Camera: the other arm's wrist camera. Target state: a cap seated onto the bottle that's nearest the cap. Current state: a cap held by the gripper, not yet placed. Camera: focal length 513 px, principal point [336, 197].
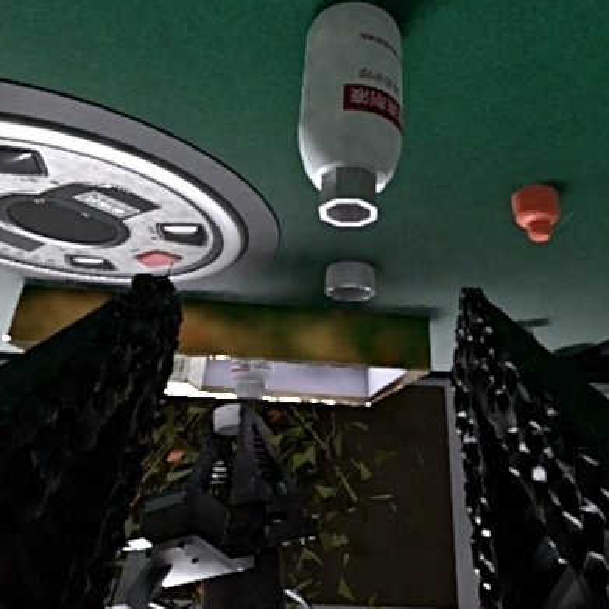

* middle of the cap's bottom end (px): [232, 410]
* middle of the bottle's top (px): [249, 398]
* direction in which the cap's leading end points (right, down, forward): [-0.14, -0.77, 0.62]
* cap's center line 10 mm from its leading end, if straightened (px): [231, 423]
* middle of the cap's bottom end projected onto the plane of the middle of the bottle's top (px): [234, 399]

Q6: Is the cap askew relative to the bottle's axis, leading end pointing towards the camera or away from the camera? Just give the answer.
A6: away

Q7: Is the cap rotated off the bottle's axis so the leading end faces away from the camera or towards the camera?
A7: away

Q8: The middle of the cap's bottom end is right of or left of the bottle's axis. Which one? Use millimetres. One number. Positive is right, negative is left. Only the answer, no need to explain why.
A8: -12.3
